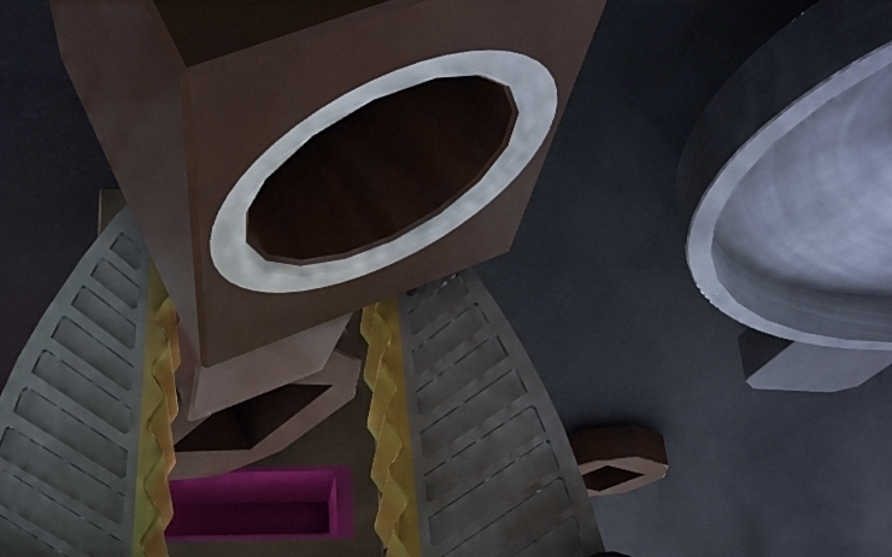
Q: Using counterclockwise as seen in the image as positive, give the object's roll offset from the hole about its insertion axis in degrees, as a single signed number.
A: 22
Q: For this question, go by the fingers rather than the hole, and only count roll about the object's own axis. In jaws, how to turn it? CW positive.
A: +22°
